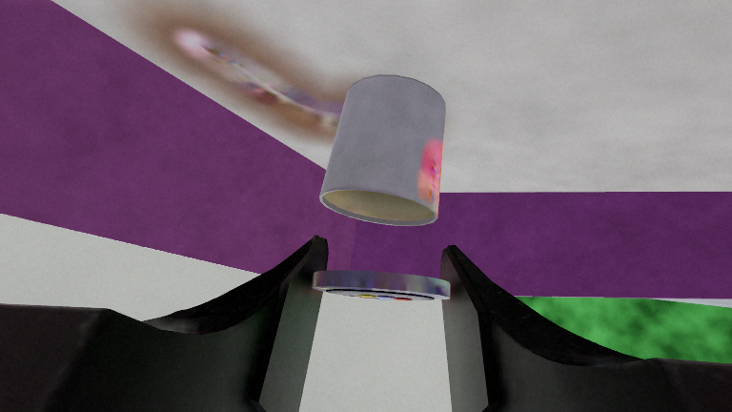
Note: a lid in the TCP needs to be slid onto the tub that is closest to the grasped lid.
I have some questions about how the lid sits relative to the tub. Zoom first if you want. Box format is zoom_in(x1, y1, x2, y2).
zoom_in(300, 140, 510, 350)
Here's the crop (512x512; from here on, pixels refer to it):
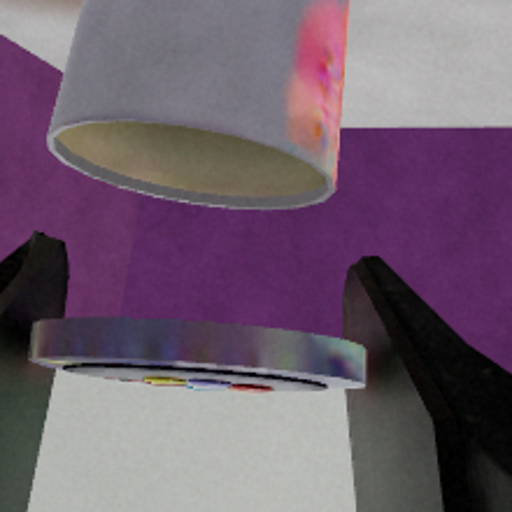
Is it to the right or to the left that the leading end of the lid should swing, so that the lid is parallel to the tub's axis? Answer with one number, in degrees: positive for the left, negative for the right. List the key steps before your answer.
Leading end at (196, 340)
10 mm back along its center line: (192, 411)
If it were straight, that would be at (185, 411)
The difference has a component of 6.9 px to the right
At about 7.11 px/mm, that's 6.9 / 7.11 = 1.0 mm
Its rear end leans asin(1.0 / 10) = 6° that way, so its leading end points to the left
Final answer: -6
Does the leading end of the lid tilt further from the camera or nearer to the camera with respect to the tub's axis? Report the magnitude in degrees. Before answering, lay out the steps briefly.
If it were straight, the lid would be seen about 85° from end-on
It's seen about 85° from end-on
Its rear end leans 85 - 85 = 0°
Final answer: 0°
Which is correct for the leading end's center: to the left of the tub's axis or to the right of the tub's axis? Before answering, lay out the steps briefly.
Leading end at (196, 340), tub at (189, 170)
Gap along the axis ≈ 24.8 mm
Pushed straight on, it lands at (222, 175)
Its miss has a component of 34.1 px to the right
Scale that way ≈ 6.62 px/mm
Offset = 34.1 / 6.62 = 5.2 mm
Final answer: right
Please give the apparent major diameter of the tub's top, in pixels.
185 px
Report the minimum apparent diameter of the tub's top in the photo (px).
48 px
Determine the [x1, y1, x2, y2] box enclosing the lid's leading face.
[32, 317, 365, 357]
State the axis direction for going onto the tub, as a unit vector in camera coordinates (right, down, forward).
[0.17, -0.95, 0.26]
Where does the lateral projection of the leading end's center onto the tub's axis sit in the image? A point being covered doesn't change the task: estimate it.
(161, 333)
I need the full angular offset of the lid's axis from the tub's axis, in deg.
6°
